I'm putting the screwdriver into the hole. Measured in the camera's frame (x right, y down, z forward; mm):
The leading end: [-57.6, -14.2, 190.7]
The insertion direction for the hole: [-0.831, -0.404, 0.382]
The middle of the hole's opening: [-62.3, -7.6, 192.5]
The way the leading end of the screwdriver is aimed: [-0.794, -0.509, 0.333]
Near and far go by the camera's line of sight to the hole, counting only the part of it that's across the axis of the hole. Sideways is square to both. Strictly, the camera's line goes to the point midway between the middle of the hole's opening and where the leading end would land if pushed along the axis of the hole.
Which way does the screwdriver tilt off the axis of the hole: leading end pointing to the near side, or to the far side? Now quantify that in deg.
4° to the near side
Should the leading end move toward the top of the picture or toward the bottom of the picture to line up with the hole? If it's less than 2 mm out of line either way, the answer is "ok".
down
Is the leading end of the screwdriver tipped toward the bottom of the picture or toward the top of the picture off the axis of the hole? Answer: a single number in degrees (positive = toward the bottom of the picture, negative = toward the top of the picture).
-6
